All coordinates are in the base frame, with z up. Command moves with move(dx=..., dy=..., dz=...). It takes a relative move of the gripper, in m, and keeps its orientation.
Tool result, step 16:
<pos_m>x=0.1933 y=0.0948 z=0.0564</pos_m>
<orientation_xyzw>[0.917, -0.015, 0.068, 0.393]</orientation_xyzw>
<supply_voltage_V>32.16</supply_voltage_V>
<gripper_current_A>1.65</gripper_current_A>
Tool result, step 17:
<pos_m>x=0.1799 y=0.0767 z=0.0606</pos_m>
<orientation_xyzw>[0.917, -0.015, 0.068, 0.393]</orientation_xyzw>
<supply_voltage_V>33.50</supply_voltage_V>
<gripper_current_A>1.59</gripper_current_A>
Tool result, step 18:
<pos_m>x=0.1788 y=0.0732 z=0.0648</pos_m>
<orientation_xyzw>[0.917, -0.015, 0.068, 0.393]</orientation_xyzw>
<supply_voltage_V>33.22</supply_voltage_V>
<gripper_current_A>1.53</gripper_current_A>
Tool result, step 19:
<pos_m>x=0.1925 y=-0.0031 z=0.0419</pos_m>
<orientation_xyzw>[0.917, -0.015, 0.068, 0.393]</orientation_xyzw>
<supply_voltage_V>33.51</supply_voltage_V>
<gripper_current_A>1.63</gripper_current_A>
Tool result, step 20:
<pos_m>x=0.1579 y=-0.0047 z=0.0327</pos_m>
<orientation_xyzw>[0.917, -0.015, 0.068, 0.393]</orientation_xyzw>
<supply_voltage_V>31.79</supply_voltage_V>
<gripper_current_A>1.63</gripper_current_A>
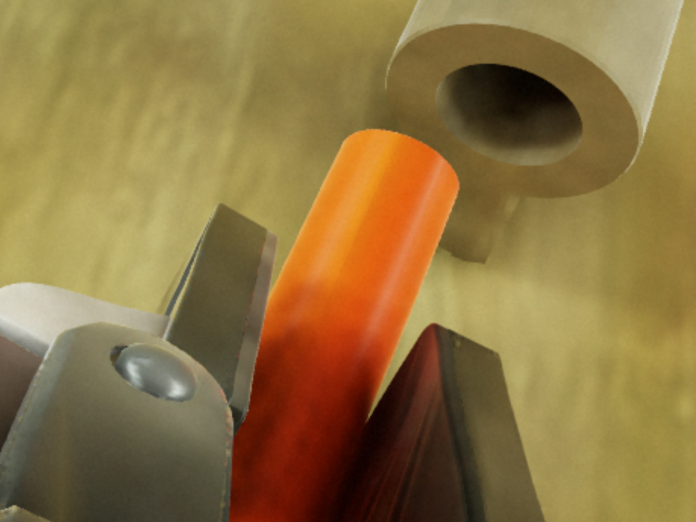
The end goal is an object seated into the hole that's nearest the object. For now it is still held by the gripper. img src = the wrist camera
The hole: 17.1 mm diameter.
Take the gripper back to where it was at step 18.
move(dx=0.0209, dy=0.0779, dz=0.0321)
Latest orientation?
[0.917, -0.015, 0.068, 0.393]
